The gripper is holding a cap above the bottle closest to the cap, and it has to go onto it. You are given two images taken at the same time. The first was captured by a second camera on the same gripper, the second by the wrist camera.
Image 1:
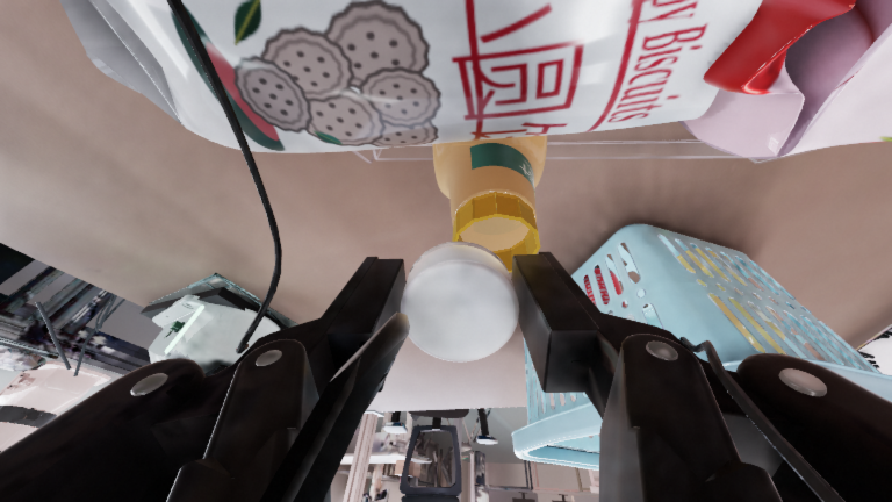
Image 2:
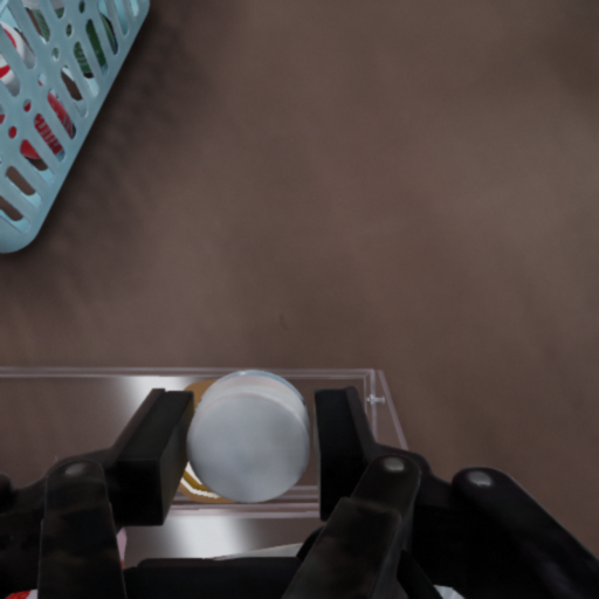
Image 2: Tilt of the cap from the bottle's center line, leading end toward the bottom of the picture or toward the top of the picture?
Up

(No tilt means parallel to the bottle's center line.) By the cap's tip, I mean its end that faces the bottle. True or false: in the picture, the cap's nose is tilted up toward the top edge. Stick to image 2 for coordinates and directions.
True

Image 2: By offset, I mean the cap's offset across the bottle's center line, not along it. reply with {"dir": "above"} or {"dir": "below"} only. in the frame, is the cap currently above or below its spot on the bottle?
{"dir": "above"}

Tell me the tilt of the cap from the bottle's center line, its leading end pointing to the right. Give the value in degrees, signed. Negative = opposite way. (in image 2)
2

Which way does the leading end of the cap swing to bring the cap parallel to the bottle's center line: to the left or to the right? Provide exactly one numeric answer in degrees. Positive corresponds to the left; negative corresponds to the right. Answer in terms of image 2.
2
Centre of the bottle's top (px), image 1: [495, 247]
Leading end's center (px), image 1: [458, 290]
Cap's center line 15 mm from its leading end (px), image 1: [459, 312]
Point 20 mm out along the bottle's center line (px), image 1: [499, 291]
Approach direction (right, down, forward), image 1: [0.06, -0.73, 0.68]
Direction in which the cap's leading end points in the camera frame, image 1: [0.03, -0.35, 0.94]
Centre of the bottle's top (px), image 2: [215, 448]
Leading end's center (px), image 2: [252, 423]
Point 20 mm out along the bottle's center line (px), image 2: [208, 454]
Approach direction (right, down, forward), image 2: [-0.06, 0.23, 0.97]
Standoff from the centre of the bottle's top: 13.3 mm
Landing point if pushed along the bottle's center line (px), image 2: [253, 422]
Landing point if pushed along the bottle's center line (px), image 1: [459, 263]
